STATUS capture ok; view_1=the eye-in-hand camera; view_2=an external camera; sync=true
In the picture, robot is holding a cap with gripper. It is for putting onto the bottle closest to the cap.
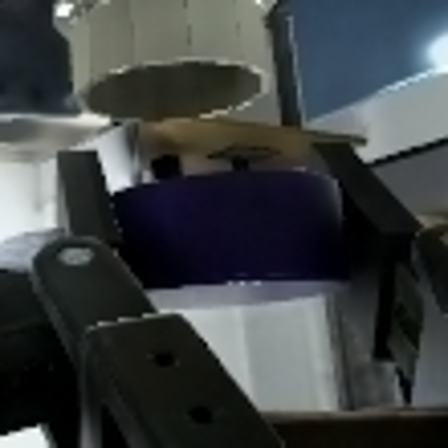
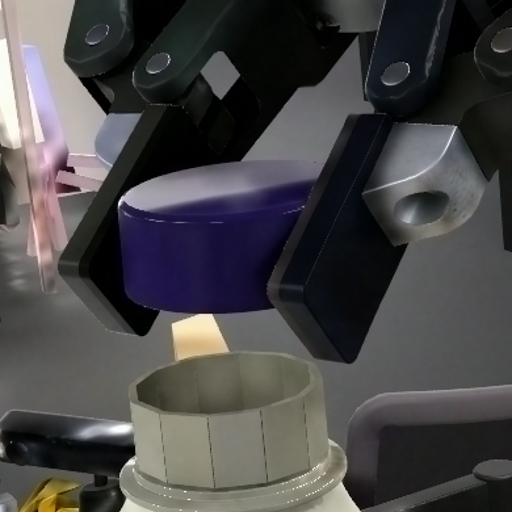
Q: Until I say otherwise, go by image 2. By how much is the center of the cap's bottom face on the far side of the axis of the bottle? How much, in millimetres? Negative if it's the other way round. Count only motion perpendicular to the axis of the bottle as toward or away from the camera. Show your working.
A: Image 2: leading end at [241, 280], bottle at [224, 382]
Image 1: leading end at [213, 196], bottle at [172, 94]
Let g be the gap along the axis, d the offset away from image 2's camera, and s the offset to the right in image 2
s ≈ 4.8 mm
In image 2 it looks 17.4 mm out along the axis: 0.95 g + 0.33 d = 17.4
In image 1 it looks 18.0 mm out along the axis: 0.95 g - 0.27 d - 0.15 s = 18.0
Solving: g = 19.1 mm, d = -2.2 mm
=> -2.2
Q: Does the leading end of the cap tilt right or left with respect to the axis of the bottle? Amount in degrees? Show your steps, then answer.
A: Leading end at [241, 280]
10 mm back along its center line: [235, 225]
If it were straight, that would be at [235, 225]
The difference has a component of 0.3 px left
At about 5.78 px/mm, that's 0.3 / 5.78 = 0.1 mm
Its back end leans asin(0.1 / 10) = 1° that way, so its leading end points right
=> 1° right
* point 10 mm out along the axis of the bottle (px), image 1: [177, 147]
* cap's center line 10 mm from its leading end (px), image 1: [219, 254]
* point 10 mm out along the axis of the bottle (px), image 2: [219, 329]
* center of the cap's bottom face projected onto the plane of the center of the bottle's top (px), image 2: [251, 383]
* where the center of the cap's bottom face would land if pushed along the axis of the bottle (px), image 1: [201, 90]
